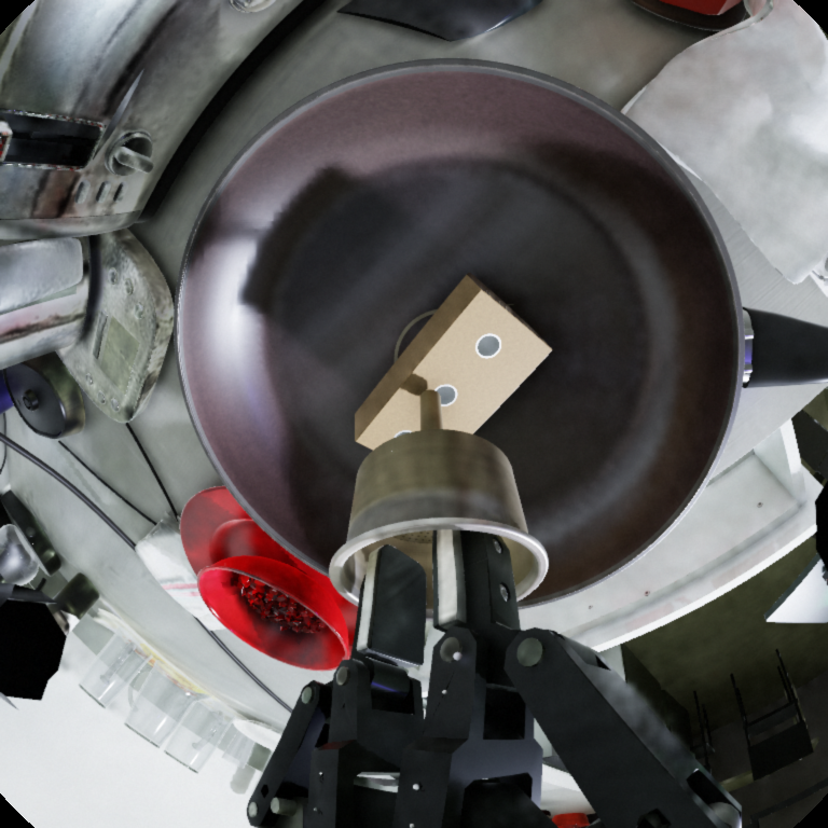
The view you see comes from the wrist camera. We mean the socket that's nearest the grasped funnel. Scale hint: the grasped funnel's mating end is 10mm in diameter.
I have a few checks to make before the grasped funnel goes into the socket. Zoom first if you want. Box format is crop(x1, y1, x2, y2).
crop(380, 360, 490, 470)
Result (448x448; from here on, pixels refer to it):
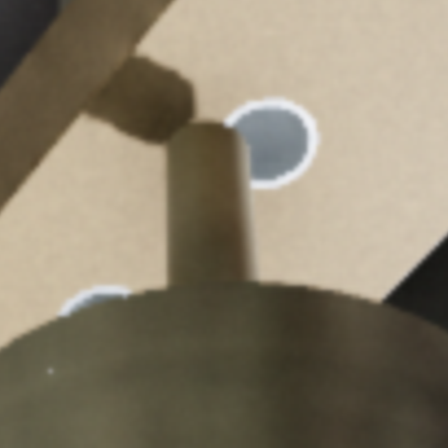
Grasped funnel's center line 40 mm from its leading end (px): (219, 395)
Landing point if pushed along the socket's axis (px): (200, 133)
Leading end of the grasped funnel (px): (206, 154)
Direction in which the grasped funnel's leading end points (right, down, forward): [0.00, -0.63, 0.78]
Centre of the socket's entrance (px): (266, 144)

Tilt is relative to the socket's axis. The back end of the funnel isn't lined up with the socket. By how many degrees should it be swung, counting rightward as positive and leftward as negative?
+8°

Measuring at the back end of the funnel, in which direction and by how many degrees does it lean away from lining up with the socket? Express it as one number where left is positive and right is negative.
+8°

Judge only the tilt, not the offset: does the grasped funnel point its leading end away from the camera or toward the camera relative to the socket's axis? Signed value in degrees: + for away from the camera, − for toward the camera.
-1

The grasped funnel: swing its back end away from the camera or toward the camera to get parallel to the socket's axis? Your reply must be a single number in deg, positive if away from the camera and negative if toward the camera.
-1

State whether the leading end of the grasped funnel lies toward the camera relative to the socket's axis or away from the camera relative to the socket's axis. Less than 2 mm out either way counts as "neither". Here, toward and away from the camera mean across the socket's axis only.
Toward

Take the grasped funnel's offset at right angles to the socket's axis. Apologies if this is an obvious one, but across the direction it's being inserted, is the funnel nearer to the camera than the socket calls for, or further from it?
nearer
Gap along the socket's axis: 5 mm
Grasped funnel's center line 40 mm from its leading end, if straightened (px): (272, 372)
